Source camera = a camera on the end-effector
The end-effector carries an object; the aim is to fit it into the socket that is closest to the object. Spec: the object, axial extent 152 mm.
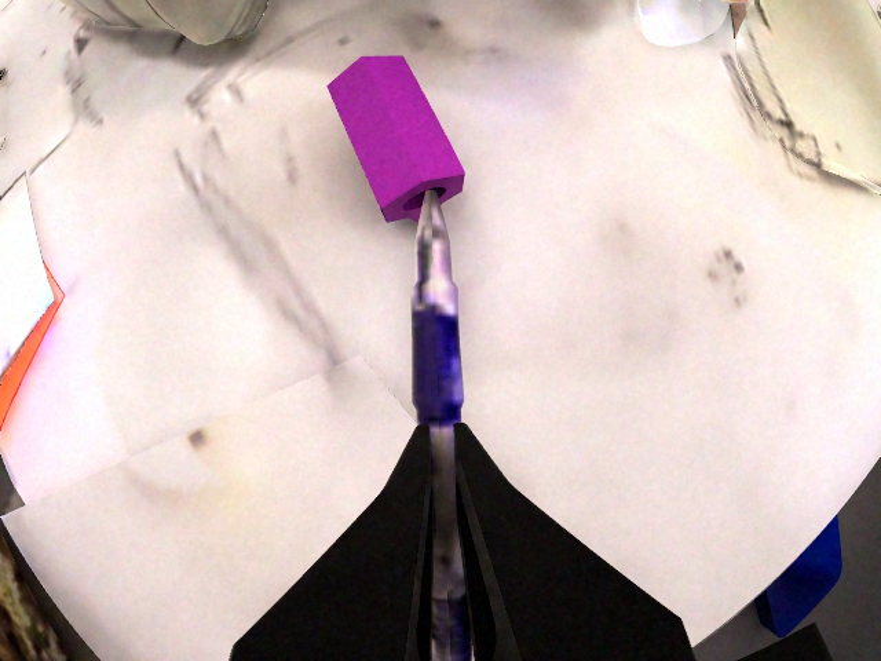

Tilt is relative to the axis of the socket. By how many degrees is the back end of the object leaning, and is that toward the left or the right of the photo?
21°, toward the left.
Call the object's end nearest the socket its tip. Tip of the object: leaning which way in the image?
Right
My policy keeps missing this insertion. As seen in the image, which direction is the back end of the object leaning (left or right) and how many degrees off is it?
Left, 21 degrees
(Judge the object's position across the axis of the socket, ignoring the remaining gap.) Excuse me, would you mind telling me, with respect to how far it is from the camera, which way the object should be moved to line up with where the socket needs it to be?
Farther from the camera
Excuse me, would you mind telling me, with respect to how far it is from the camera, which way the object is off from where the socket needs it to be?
Too near the camera
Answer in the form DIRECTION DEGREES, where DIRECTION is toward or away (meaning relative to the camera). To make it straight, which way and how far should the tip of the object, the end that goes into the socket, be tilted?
toward 3
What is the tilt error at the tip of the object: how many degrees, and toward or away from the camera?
3° away from the camera
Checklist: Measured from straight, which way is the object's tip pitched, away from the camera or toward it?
The tip is pitched 3° away from the camera.
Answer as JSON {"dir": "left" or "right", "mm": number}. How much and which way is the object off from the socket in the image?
{"dir": "right", "mm": 2.5}
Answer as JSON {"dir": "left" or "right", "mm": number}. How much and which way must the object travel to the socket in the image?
{"dir": "left", "mm": 2.5}
